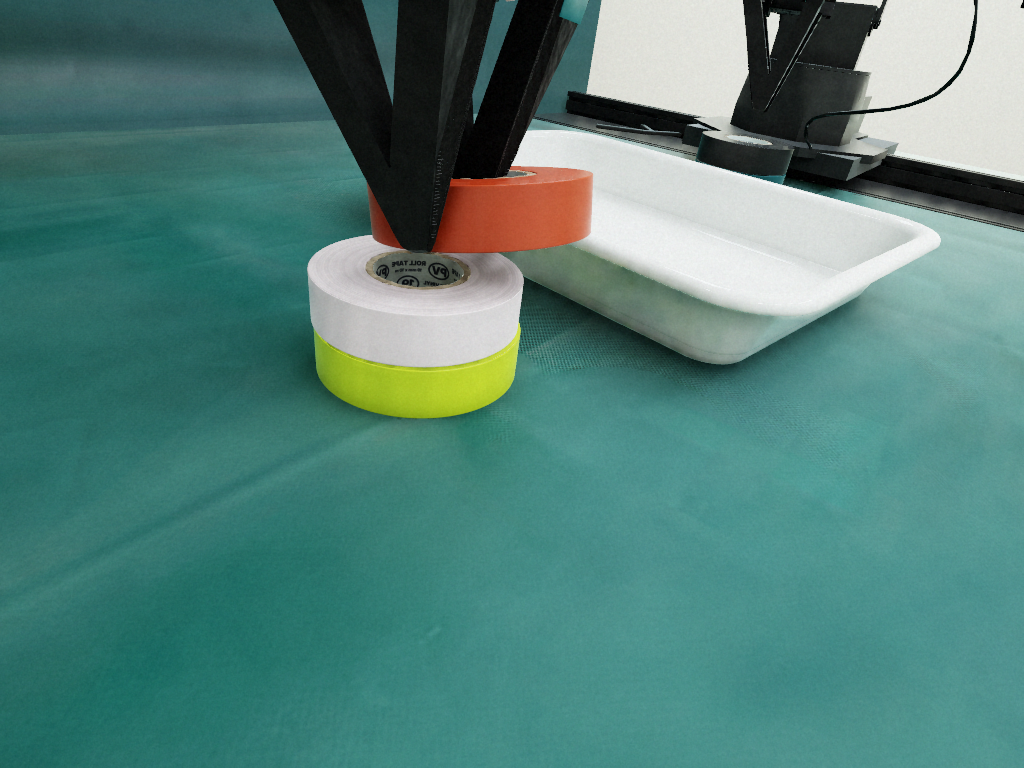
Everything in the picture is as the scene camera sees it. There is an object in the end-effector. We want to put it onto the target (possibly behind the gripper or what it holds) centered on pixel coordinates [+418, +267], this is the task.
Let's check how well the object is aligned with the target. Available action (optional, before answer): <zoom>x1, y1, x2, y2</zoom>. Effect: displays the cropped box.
<zoom>300, 0, 880, 580</zoom>
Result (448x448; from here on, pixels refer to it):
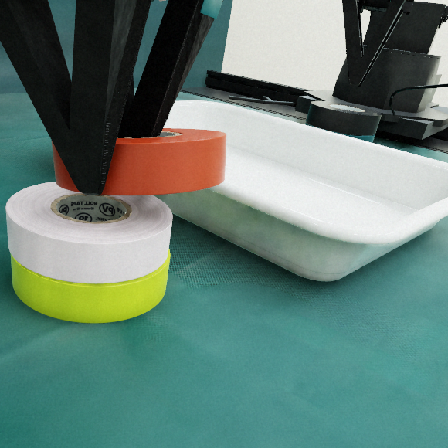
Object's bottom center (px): [141, 178]
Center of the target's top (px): [91, 206]
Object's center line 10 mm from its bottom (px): [140, 155]
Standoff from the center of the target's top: 16 mm
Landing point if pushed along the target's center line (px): [138, 211]
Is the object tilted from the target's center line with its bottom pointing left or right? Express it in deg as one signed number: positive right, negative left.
7
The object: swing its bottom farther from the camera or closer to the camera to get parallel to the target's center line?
Farther
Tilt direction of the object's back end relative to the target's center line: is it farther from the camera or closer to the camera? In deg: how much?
8° farther
